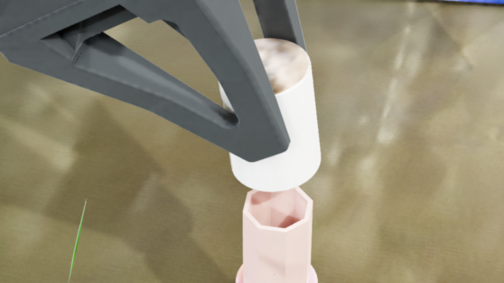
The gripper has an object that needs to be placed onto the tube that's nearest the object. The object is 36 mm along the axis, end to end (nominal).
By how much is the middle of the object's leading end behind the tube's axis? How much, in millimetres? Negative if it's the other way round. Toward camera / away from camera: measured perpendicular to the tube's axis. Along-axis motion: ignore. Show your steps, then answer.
Bottom at [276, 162], tube at [278, 206]
Gap along the axis ≈ 12.5 mm
Pushed straight on, it lands at [275, 192]
Its miss has a component of 14.0 px away from the viewer
Scale that way ≈ 2.47 px/mm
Offset = 14.0 / 2.47 = 5.7 mm
=> +5.7
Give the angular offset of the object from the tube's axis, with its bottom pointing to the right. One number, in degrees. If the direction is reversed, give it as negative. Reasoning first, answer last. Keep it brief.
Bottom at [276, 162]
10 mm back along its center line: [272, 136]
If it were straight, that would be at [276, 137]
The difference has a component of 3.8 px to the left
At about 3.52 px/mm, that's 3.8 / 3.52 = 1.1 mm
Its top leans asin(1.1 / 10) = 6° that way, so its bottom points to the right
=> +6
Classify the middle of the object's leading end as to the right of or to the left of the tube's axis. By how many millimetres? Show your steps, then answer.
Bottom at [276, 162], tube at [278, 206]
Gap along the axis ≈ 12.5 mm
Pushed straight on, it lands at [275, 192]
Its miss has a component of 2.4 px to the left
Scale that way ≈ 3.43 px/mm
Offset = 2.4 / 3.43 = 0.7 mm
=> Left, 0.7 mm
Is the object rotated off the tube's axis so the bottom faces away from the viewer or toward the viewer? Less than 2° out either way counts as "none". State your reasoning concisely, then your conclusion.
If it were straight, the object would be seen about 45° from end-on
It's seen about 48° from end-on
Its top leans 48 - 45 = 3° away from the viewer, so its bottom points toward the viewer
=> Toward
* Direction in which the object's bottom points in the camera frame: [0.11, 0.75, 0.66]
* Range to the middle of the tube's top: 49.3 cm
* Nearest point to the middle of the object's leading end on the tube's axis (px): [278, 176]
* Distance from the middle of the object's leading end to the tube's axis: 5.7 mm
